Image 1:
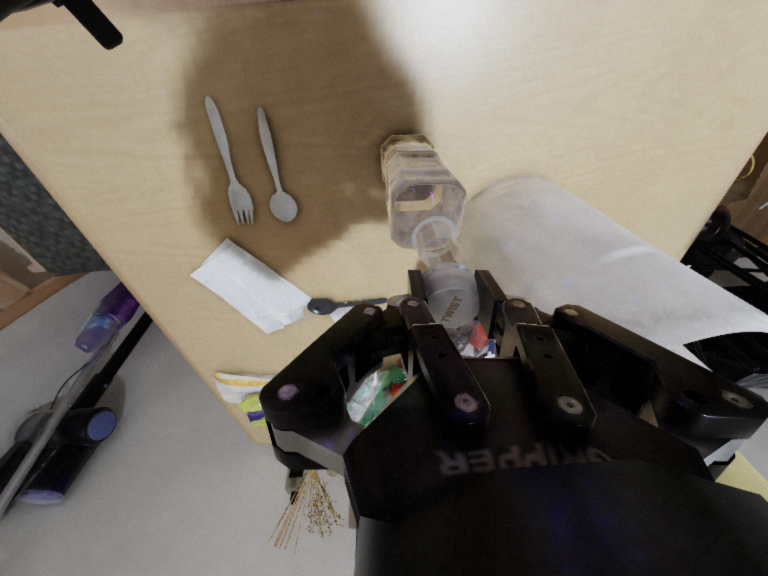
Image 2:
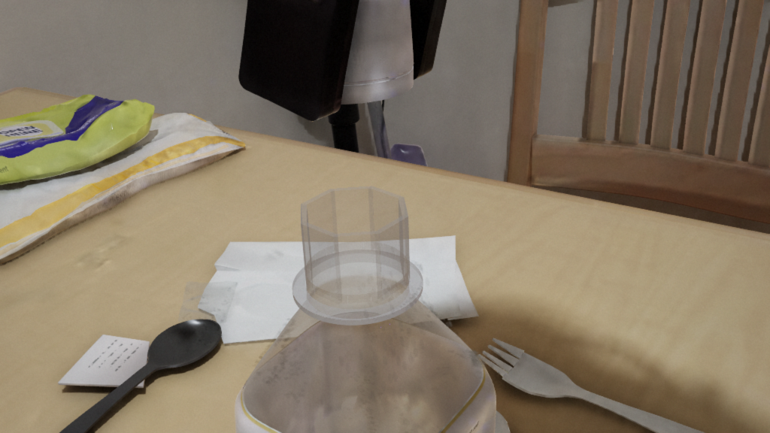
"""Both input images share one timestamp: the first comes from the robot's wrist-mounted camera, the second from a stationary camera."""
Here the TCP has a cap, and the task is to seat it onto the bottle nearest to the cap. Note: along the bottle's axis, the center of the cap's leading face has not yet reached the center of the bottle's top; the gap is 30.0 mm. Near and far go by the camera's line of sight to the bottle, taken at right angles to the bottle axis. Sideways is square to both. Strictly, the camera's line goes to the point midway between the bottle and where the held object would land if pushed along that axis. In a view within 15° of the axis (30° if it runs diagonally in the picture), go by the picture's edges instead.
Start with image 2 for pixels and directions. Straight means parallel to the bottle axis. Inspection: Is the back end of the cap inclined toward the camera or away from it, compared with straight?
The back end is inclined 5° away from the camera.
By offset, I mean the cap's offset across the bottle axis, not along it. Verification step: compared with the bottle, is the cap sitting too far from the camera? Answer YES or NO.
YES
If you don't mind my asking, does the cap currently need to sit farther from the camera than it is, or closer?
closer
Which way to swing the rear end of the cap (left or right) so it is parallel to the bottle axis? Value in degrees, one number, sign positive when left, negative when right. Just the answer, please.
1
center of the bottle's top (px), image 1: (439, 252)
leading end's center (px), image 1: (446, 284)
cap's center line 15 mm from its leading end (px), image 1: (449, 301)
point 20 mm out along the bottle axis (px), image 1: (446, 270)
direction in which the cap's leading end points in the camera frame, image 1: [0.03, -0.65, 0.76]
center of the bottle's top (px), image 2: (353, 209)
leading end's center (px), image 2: (342, 85)
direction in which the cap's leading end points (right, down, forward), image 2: [0.02, 0.92, 0.39]
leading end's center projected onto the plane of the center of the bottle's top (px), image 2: (349, 204)
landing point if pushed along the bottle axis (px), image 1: (436, 256)
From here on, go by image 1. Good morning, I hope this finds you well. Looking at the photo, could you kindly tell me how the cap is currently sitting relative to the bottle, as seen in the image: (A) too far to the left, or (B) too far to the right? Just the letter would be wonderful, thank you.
A
